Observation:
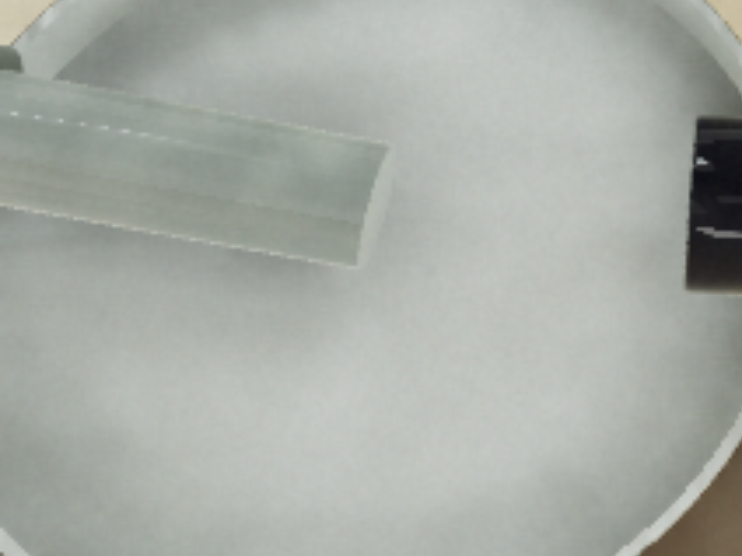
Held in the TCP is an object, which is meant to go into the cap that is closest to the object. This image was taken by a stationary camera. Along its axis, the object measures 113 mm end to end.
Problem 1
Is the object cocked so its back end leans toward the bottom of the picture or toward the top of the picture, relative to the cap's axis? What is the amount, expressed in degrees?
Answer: 9 deg up
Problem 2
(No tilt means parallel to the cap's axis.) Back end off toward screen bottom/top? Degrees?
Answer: Toward screen top, 9°
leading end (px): [377, 206]
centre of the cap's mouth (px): [689, 203]
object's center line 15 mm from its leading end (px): [157, 165]
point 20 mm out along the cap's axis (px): [398, 195]
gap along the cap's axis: 21.7 mm
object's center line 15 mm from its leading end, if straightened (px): [150, 199]
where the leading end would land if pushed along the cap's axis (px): [688, 215]
